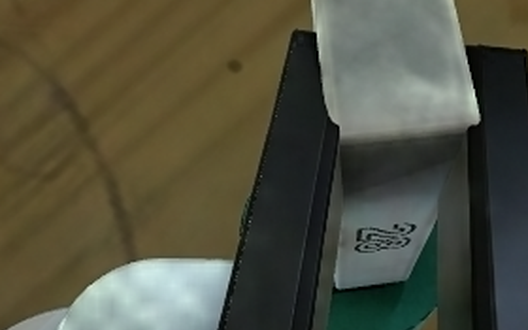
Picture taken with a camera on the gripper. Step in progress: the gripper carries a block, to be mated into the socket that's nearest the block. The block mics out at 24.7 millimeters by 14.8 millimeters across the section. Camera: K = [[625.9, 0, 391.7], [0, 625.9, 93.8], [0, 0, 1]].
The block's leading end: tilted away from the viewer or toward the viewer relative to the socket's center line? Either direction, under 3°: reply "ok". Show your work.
Leading end at (364, 225)
50 mm back along its center line: (377, 127)
If it were straight, that would be at (374, 122)
The difference has a component of 5.1 px toward the viewer
At about 6.56 px/mm, that's 5.1 / 6.56 = 0.8 mm
Its rear end leans asin(0.8 / 50) = 1° that way, so its leading end points away from the viewer
=> ok
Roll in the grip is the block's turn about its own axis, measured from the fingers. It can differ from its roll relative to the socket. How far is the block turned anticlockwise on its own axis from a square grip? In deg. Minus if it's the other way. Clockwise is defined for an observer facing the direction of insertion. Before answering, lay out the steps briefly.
Across its leading end, its midline runs from (329, 230) to (399, 221)
Square in the fingers, that would run from (329, 222) to (400, 229)
So it's rolled about 13° anticlockwise
=> 13
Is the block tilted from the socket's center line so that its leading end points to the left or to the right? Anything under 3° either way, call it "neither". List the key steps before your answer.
Leading end at (364, 225)
50 mm back along its center line: (377, 127)
If it were straight, that would be at (374, 122)
The difference has a component of 3.0 px to the right
At about 7.25 px/mm, that's 3.0 / 7.25 = 0.4 mm
Its rear end leans asin(0.4 / 50) = 0° that way
=> neither
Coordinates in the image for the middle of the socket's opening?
(352, 228)
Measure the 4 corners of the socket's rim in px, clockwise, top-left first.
(310, 174), (382, 168), (396, 286), (318, 295)
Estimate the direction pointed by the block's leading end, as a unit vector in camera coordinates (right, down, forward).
[-0.07, 0.46, 0.89]
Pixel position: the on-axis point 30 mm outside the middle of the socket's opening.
(353, 178)
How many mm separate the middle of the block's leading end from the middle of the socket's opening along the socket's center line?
1.4 mm
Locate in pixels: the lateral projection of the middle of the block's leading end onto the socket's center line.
(352, 226)
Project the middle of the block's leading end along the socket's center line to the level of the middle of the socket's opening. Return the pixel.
(364, 227)
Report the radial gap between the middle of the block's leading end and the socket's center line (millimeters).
2.7 mm
